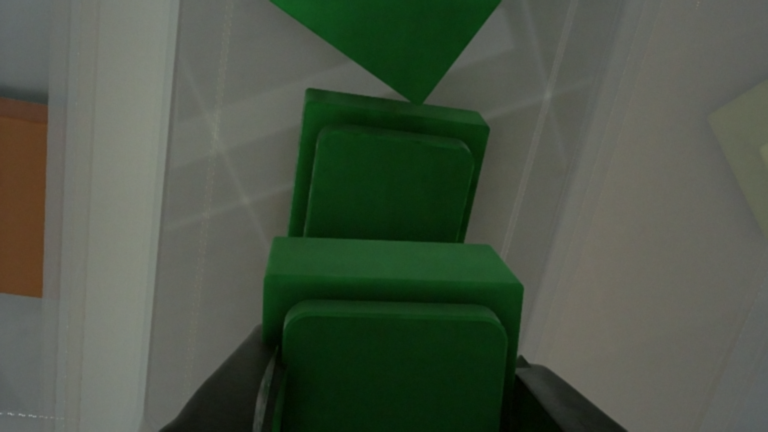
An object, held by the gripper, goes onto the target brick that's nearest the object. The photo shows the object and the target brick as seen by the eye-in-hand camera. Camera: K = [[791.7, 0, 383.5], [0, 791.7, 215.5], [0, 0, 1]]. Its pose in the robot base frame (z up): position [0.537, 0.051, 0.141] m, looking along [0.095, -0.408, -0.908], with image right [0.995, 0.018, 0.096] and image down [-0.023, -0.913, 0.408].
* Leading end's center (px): x=377, y=343
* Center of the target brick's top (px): x=372, y=294
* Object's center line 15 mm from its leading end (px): x=385, y=387
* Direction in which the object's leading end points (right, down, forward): [-0.08, -0.23, 0.97]
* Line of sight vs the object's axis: 23°
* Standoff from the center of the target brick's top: 23 mm

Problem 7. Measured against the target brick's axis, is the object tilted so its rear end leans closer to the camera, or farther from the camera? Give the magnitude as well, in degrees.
11° closer

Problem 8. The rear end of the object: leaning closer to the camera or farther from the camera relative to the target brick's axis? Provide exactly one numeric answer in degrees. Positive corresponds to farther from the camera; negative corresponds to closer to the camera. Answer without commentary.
-11

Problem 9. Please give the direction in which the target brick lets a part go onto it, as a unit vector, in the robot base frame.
[0.00, 0.00, -1.00]

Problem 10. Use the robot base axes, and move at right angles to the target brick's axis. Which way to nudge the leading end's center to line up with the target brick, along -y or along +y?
-y

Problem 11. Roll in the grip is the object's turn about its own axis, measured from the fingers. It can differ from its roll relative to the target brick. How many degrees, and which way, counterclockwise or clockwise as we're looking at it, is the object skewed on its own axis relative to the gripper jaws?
5 degrees counterclockwise

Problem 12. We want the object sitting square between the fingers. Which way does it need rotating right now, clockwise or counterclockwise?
It needs rotating clockwise, by 5°.

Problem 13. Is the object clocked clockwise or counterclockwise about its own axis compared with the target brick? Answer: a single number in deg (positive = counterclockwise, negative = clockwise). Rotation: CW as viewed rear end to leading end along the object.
5

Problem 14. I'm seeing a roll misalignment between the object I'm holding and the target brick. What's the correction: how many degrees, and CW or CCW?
5° CW

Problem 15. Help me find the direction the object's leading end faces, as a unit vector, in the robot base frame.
[0.02, -0.19, -0.98]

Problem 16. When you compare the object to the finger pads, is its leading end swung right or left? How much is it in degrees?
0°

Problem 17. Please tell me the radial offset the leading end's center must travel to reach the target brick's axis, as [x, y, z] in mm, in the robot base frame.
[1.2, -5.0, 0.0]

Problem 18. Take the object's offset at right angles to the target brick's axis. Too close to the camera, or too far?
Too close.

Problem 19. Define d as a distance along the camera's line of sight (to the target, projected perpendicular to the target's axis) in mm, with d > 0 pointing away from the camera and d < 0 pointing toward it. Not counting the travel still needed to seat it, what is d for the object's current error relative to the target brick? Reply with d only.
-5
